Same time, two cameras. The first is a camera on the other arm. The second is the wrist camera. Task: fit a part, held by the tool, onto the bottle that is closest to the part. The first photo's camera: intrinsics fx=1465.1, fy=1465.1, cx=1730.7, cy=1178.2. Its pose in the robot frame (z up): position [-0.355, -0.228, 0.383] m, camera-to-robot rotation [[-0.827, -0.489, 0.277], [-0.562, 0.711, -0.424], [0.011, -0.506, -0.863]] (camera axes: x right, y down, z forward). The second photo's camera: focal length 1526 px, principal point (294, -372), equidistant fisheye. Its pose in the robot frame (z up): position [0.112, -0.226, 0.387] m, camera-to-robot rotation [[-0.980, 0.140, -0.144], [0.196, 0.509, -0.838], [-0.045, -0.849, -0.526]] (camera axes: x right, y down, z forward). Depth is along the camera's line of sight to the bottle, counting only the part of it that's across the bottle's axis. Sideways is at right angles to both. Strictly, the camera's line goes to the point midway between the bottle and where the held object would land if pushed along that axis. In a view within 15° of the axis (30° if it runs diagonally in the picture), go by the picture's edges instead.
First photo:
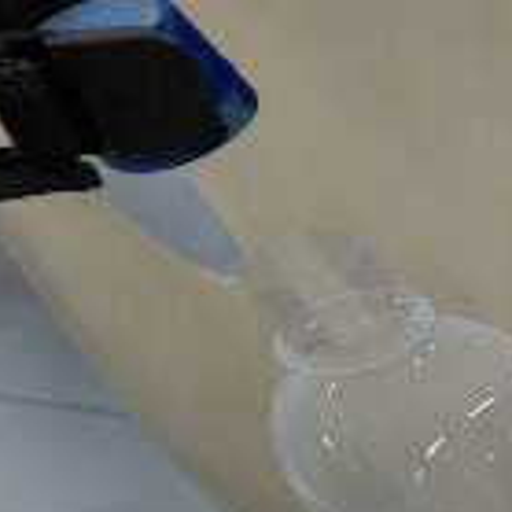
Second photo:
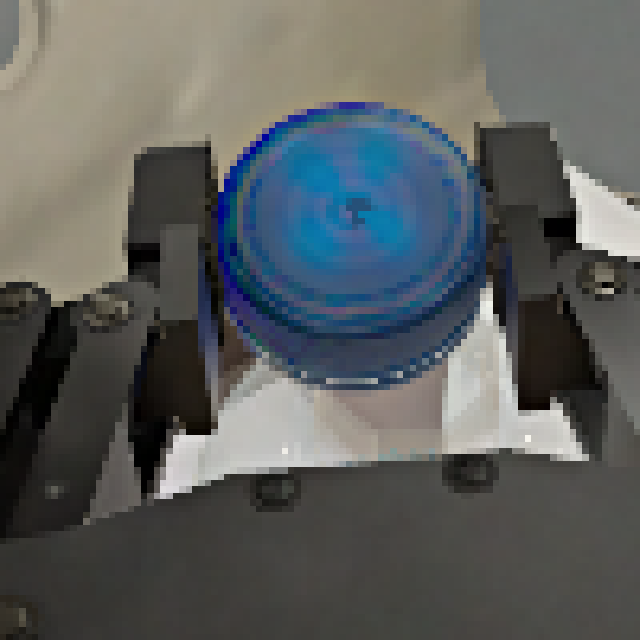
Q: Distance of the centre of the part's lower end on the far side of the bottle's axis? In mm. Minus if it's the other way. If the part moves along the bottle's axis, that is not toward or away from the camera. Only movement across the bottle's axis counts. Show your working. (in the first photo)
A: The first photo: bottom at (181, 128), bottle at (297, 257)
The second photo: bottom at (354, 277), bottle at (406, 358)
Let g be the gap along the axis, d the offset away from the first photo's camera, and s the offset to the right in the first photo
s ≈ -2.0 mm
In the first photo it looks 23.9 mm out along the axis: 0.93 g + 0.36 d = 23.9
In the second photo it looks -6.4 mm across the axis (right is positive): -1.0 d - 0.04 s = -6.4
Solving: g = 23.2 mm, d = 6.5 mm
So: +6.5
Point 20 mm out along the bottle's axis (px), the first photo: (215, 154)
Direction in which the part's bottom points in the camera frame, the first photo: [0.08, 0.43, 0.90]
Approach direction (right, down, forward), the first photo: [-0.01, 0.51, 0.86]
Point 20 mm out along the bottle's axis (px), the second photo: (407, 277)
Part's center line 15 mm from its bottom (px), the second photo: (351, 218)
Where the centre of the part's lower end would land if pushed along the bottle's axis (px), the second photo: (356, 371)
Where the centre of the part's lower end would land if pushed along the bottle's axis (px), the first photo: (278, 248)
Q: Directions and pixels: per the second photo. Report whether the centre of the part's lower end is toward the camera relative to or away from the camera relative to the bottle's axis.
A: Toward
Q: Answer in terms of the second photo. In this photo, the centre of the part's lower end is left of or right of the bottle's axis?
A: Left
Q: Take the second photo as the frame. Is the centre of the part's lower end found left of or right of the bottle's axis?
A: Left
